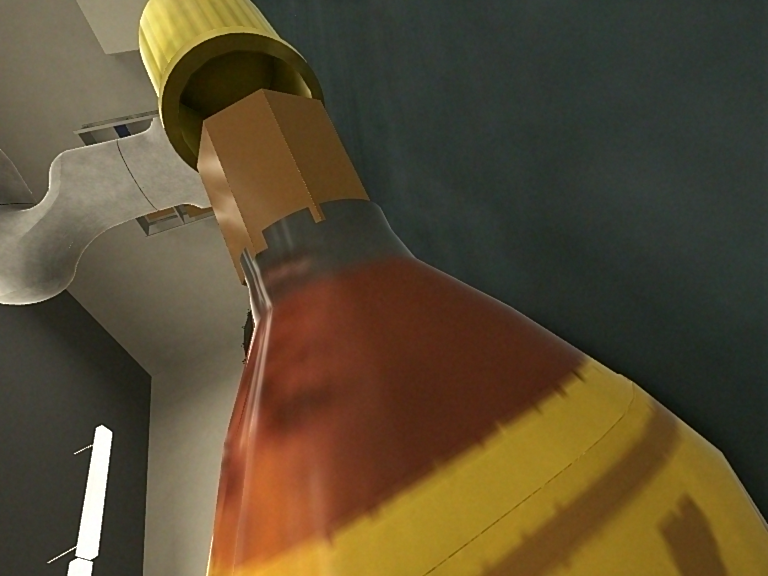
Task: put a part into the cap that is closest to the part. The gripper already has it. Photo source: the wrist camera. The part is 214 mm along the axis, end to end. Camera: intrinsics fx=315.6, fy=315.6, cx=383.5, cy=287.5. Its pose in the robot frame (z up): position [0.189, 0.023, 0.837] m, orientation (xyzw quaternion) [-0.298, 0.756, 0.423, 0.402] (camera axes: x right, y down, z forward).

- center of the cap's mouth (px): (253, 124)
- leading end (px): (271, 150)
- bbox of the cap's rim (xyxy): [178, 50, 314, 178]
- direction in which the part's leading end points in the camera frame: [-0.42, -0.89, 0.19]
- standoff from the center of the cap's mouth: 13.0 mm
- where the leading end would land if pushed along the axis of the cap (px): (248, 110)
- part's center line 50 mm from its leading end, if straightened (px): (412, 389)

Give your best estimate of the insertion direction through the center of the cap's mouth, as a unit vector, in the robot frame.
[1.00, 0.00, 0.00]

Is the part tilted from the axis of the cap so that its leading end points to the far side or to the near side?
near side

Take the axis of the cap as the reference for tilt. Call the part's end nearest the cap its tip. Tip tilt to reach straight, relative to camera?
10° away from the camera.

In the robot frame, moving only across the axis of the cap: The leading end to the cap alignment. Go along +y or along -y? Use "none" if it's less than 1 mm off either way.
+y

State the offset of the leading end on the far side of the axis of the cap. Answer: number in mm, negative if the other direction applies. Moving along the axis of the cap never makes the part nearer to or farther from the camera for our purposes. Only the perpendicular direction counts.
-3.2

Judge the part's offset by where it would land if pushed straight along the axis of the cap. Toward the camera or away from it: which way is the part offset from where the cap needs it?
Toward

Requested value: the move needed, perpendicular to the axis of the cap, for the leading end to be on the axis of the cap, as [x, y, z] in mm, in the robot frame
[0.0, 3.2, -0.4]

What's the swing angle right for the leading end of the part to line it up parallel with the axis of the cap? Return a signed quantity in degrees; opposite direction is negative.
-6

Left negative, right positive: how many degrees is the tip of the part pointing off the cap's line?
6°
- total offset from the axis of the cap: 3.2 mm
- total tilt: 12°
